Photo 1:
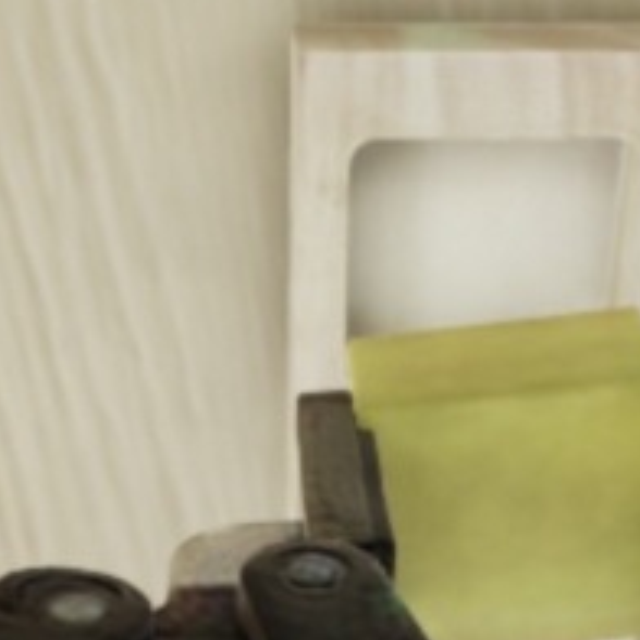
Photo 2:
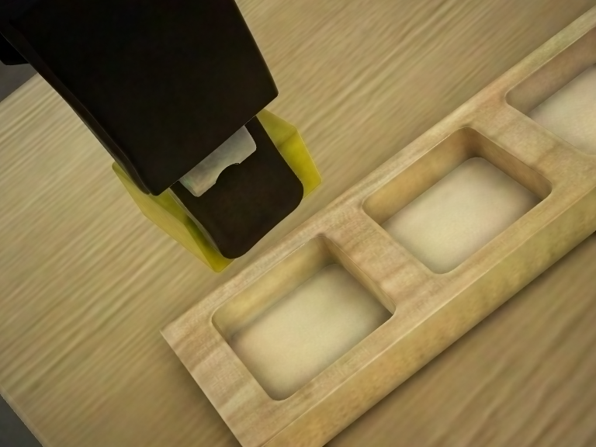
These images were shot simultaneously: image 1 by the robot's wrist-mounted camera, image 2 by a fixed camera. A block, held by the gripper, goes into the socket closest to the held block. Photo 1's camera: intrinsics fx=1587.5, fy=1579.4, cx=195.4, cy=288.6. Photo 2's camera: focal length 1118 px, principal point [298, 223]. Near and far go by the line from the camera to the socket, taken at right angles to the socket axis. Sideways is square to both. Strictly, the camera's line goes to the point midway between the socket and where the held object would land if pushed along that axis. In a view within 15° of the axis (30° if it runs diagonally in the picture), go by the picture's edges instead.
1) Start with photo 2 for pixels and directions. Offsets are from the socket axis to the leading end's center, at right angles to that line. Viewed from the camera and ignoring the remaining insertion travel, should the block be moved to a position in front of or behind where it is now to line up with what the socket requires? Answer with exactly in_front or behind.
behind
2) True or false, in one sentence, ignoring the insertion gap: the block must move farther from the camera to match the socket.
True, it must move farther from the camera.
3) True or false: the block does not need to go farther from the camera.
False
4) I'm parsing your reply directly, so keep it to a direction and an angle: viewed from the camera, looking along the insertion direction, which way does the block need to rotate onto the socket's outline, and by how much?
clockwise 8°
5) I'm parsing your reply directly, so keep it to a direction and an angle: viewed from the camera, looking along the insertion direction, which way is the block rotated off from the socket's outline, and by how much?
counterclockwise 8°
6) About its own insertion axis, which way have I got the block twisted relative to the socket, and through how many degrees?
Counterclockwise, through 8 degrees.
